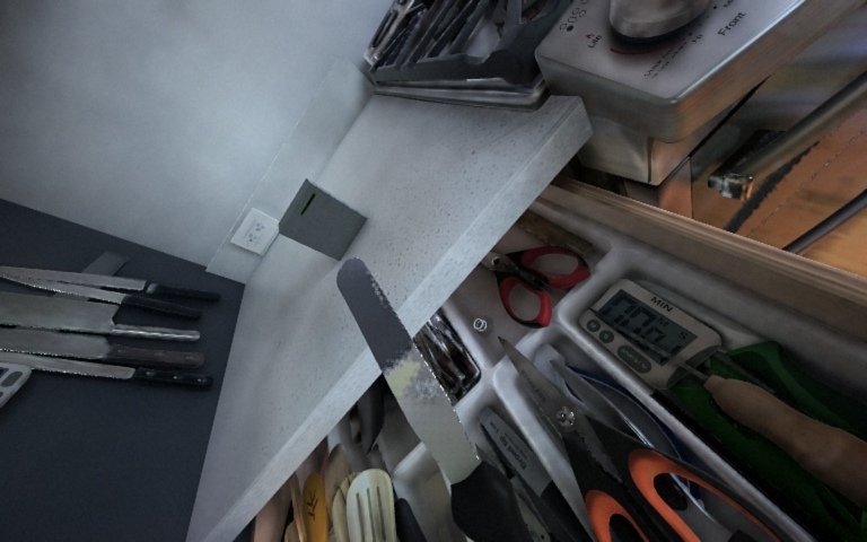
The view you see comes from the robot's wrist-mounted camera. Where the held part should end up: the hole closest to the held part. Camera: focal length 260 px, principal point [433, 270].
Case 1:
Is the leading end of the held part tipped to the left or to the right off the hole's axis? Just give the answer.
left

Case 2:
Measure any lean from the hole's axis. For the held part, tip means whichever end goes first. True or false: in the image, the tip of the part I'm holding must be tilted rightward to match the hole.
True

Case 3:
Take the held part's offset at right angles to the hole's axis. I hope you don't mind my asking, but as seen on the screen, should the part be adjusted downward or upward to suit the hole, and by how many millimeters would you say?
Upward, 4.0 mm

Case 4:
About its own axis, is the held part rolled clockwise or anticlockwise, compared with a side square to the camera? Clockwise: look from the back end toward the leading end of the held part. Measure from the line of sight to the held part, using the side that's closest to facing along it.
anticlockwise

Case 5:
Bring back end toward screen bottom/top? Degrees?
Toward screen top, 26°

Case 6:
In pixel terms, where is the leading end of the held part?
[343, 264]

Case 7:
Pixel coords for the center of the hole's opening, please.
[308, 204]

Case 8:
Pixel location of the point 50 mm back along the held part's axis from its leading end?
[376, 318]

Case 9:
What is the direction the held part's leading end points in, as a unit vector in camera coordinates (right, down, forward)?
[-0.56, -0.73, 0.40]

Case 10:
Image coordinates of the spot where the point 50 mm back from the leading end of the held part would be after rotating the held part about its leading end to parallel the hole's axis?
[363, 298]

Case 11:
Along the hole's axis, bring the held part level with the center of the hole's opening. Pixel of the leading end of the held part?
[311, 207]
